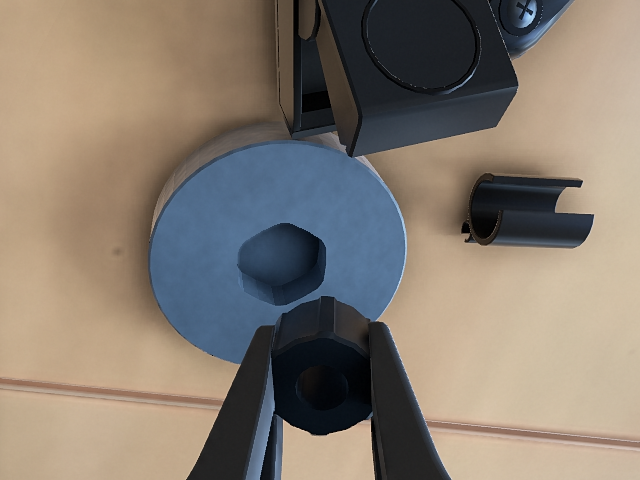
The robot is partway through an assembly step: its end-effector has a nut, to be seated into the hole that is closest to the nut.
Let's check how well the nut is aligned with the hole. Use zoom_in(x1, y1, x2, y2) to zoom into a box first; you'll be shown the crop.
zoom_in(200, 90, 480, 370)
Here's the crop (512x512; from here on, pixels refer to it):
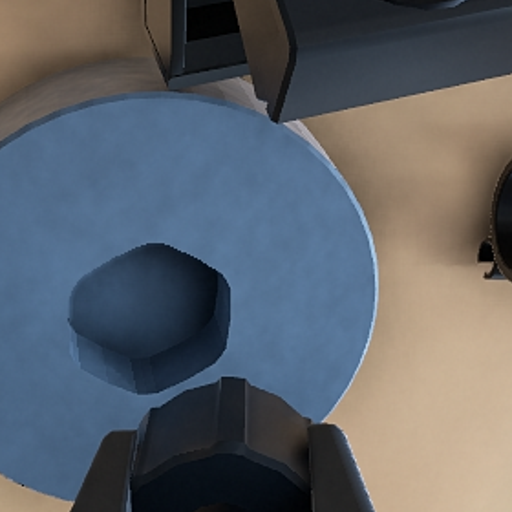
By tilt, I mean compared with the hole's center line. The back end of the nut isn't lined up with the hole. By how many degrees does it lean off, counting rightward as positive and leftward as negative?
-10°
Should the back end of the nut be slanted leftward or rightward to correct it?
It should be slanted rightward.
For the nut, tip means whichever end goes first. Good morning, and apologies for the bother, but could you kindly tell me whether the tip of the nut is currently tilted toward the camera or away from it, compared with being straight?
Away
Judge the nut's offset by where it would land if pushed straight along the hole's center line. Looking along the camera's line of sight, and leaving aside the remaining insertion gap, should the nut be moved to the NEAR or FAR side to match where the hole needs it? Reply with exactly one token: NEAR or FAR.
NEAR
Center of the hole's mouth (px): (150, 321)
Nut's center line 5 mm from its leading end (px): (226, 485)
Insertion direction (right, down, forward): [-0.18, -0.46, 0.87]
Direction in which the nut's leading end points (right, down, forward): [0.03, -0.35, 0.94]
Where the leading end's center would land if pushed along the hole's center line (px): (185, 321)
